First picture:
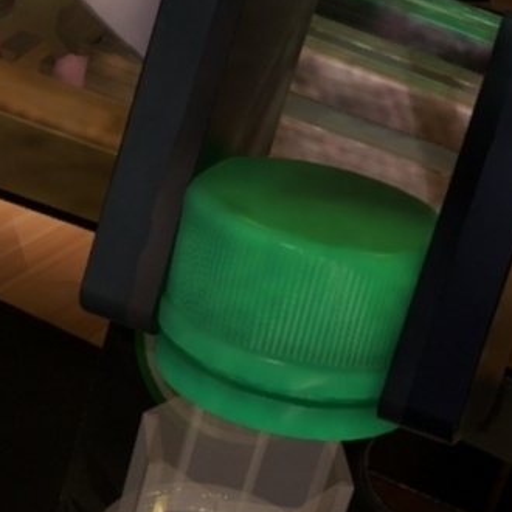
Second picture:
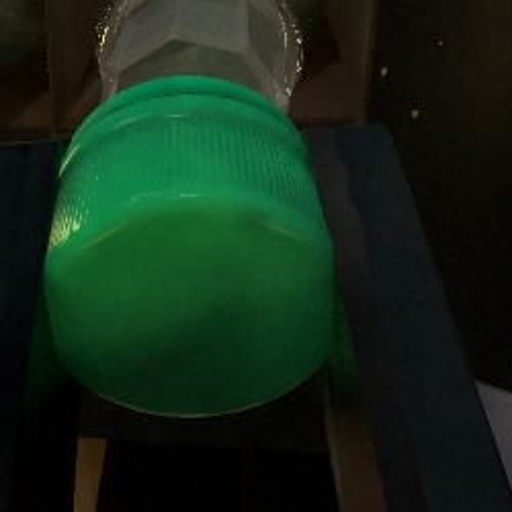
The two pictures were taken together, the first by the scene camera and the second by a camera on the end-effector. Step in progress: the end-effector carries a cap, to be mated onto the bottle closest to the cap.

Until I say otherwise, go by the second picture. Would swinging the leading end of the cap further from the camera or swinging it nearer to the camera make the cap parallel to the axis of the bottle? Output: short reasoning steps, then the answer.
If it were straight, the cap would be seen about 32° from end-on
It's seen about 37° from end-on
Its rear end leans 37 - 32 = 5° further from the camera, so its leading end points nearer to the camera
So: Further
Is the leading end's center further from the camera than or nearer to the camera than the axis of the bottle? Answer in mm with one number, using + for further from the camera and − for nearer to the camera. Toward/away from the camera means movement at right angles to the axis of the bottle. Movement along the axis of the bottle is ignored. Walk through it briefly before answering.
The second picture: leading end at (185, 182), bottle at (190, 117)
The first picture: leading end at (285, 378), bottle at (249, 450)
Let g be the gap along the axis, d the offset away from the second picture's camera, and s the offset to the right in the second picture
s ≈ 0.3 mm
In the second picture it looks 6.6 mm out along the axis: 0.46 g + 0.89 d = 6.6
In the first picture it looks 7.5 mm out along the axis: 0.84 g + 0.5 d + 0.22 s = 7.5
Solving: g = 6.4 mm, d = 4.1 mm
So: 4.1
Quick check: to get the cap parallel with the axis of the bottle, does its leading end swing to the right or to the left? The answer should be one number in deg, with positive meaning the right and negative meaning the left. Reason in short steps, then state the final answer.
Leading end at (185, 182)
10 mm back along its center line: (189, 250)
If it were straight, that would be at (178, 243)
The difference has a component of 11.6 px to the right
At about 11.25 px/mm, that's 11.6 / 11.25 = 1.0 mm
Its rear end leans asin(1.0 / 10) = 6° that way, so its leading end points to the left
So: 6
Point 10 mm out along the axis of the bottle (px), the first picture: (275, 362)
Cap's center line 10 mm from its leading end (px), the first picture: (307, 282)
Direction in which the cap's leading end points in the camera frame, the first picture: [-0.25, 0.89, 0.38]
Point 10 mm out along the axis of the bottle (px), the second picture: (184, 165)
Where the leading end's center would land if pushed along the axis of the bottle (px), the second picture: (189, 151)
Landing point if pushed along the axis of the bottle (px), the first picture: (269, 432)
